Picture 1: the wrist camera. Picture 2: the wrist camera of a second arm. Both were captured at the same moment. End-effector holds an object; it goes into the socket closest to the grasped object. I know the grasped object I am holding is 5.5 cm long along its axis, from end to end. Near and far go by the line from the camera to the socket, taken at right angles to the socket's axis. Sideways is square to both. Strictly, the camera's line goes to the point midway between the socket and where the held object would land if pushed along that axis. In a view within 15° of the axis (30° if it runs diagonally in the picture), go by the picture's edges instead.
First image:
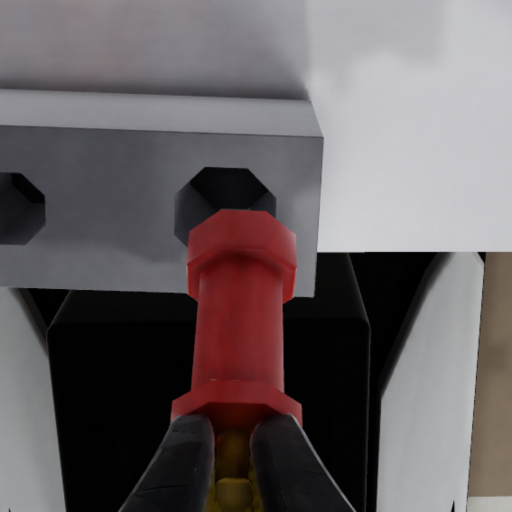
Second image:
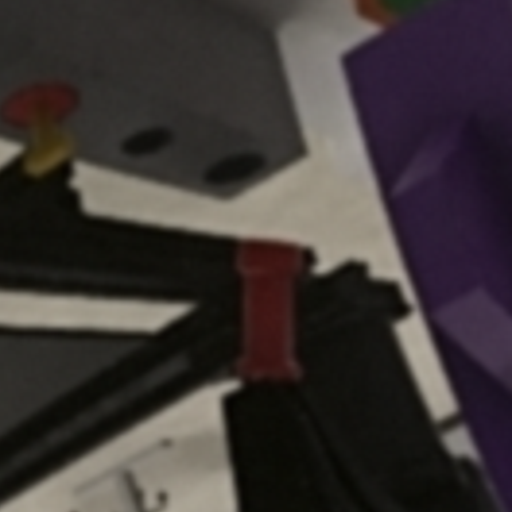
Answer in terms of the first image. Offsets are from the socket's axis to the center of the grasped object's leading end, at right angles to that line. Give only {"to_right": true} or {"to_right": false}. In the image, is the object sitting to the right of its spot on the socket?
{"to_right": true}
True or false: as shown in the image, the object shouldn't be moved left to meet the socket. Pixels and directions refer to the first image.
False
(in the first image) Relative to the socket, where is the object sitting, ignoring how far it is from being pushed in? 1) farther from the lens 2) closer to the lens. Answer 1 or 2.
2
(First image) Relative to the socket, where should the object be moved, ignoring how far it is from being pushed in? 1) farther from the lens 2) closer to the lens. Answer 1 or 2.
1
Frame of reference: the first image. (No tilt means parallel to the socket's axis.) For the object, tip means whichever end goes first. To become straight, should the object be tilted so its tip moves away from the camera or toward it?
It should be tilted so its tip moves away from the camera.
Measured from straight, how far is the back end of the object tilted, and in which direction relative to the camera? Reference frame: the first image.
26°, away from the camera
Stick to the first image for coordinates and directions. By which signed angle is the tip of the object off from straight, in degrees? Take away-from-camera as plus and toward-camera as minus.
-26°
